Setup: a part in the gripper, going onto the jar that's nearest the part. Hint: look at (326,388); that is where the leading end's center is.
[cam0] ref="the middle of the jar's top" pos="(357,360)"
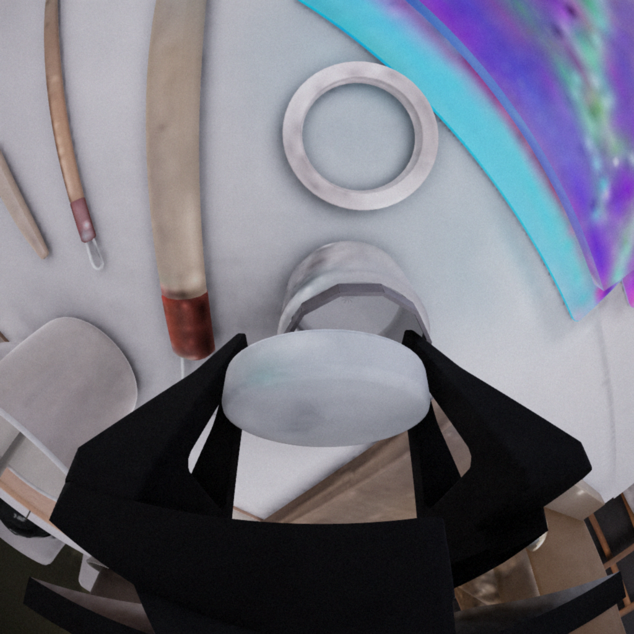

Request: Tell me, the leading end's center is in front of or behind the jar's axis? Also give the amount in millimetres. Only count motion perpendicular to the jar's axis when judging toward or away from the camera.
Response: 3.3 mm in front

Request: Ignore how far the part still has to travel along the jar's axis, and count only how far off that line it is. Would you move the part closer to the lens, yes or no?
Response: No

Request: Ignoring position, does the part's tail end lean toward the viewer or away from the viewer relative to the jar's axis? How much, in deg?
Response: 22 deg away

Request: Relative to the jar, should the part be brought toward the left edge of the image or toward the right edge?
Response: It should be brought toward the right edge.

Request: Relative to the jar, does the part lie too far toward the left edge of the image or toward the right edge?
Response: It lies too far toward the left edge.

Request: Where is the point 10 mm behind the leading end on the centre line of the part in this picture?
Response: (326,419)

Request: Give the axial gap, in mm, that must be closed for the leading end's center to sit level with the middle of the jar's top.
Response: 16.8 mm

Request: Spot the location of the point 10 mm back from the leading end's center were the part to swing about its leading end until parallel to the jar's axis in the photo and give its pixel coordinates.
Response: (326,412)

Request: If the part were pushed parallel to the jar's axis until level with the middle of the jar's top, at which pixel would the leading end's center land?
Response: (325,356)

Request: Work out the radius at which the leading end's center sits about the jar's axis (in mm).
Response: 11.7
